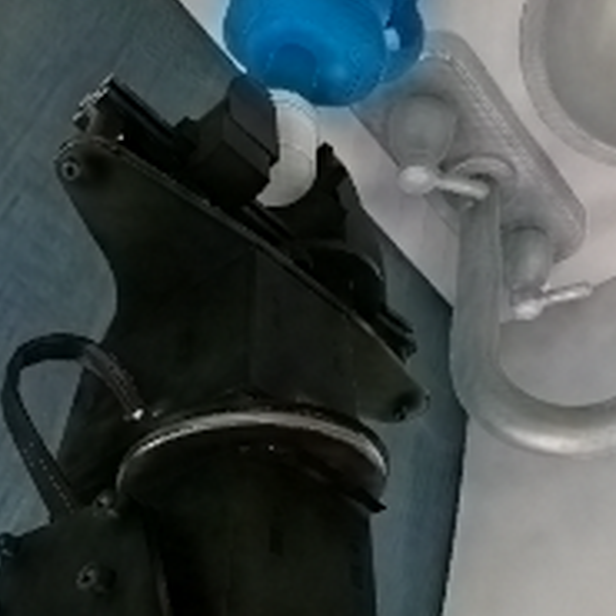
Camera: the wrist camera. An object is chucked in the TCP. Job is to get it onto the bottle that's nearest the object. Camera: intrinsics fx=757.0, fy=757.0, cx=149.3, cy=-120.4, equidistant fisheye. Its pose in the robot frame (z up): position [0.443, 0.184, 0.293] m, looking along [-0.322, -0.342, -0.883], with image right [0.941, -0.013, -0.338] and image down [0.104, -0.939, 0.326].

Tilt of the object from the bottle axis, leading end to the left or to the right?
left
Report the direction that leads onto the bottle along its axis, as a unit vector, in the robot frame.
[0.00, 0.00, -1.00]
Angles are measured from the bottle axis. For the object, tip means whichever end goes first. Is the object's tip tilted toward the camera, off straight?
No.
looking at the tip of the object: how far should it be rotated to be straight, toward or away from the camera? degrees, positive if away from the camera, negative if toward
-12°
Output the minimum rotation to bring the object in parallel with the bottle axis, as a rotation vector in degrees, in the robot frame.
[10, -13, 0]
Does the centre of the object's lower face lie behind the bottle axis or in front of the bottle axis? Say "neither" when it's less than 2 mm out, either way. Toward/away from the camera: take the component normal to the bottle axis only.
neither
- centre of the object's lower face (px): (272, 128)
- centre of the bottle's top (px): (286, 88)
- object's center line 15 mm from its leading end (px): (275, 157)
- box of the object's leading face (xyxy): [226, 87, 318, 167]
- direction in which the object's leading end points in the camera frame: [0.11, -0.18, 0.98]
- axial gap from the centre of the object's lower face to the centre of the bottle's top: 18.4 mm
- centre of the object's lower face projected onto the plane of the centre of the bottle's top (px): (285, 90)
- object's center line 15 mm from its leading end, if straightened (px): (260, 163)
